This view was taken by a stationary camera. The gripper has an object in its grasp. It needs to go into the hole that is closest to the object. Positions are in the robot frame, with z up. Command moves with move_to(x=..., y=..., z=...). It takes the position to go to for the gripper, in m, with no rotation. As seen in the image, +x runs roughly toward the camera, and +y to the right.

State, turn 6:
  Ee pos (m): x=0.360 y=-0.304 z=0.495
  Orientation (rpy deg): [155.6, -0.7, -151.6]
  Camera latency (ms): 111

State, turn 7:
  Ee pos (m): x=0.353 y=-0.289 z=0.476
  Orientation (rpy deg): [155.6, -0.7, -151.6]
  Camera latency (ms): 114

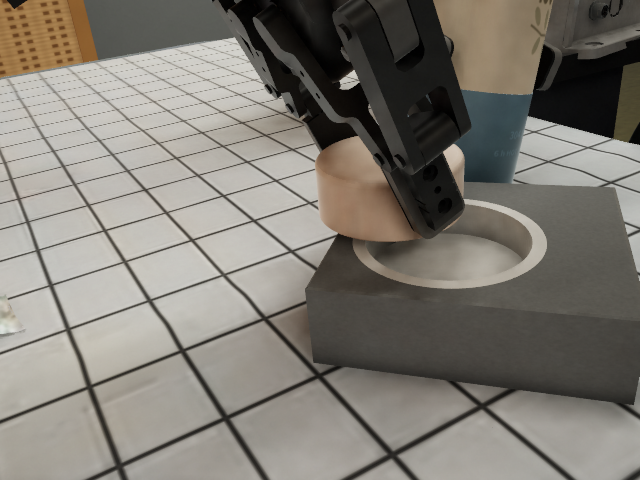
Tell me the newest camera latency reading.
114 ms

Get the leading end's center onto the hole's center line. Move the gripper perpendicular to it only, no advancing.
move_to(x=0.379, y=-0.267, z=0.476)

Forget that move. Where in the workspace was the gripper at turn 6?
x=0.360 y=-0.304 z=0.495
